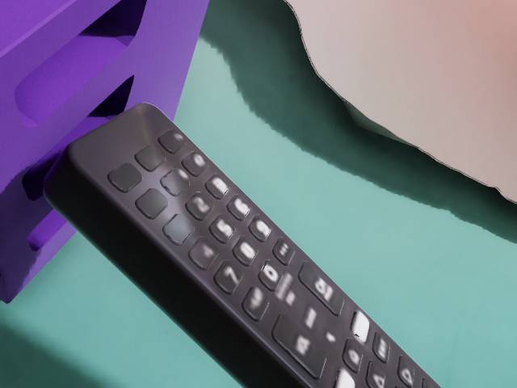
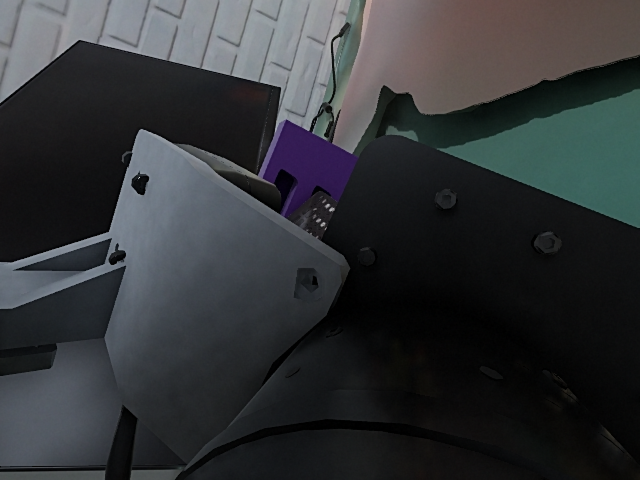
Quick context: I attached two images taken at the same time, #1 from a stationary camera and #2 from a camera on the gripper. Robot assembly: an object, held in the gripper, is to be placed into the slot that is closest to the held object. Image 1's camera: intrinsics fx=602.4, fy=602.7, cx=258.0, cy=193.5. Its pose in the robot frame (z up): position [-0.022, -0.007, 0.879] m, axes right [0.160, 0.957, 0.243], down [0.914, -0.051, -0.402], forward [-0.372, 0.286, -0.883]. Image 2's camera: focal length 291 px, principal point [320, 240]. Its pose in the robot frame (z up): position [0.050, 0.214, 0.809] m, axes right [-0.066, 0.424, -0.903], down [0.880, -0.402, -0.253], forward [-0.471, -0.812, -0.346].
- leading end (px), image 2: [306, 211]
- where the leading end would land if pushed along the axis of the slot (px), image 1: [74, 127]

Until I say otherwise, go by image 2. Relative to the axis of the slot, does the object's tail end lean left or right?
right

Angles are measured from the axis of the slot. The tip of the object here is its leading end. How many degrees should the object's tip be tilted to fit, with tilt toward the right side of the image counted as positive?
8°
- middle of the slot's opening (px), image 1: [81, 140]
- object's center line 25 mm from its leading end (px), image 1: [159, 205]
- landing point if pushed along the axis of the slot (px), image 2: [305, 210]
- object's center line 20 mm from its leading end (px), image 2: [314, 218]
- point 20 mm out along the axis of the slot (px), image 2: [321, 215]

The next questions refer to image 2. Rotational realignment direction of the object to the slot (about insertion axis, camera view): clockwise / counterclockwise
counterclockwise

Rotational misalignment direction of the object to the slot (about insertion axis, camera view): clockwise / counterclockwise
clockwise
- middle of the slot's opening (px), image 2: [315, 211]

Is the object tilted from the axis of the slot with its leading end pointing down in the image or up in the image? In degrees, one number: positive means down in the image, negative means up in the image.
-8

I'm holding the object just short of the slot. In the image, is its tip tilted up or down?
Up

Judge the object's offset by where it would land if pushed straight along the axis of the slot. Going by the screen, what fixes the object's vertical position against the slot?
Bring it lower
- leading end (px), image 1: [91, 139]
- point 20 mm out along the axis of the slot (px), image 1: [138, 181]

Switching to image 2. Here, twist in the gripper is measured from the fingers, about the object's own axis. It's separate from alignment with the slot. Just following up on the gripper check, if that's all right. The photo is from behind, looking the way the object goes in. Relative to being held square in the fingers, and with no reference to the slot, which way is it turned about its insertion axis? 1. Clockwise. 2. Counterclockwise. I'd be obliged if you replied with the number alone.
1

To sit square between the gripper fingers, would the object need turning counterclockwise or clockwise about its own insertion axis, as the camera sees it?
Counterclockwise

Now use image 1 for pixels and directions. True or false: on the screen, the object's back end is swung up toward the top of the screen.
False

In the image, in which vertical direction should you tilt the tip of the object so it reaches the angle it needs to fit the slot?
Down
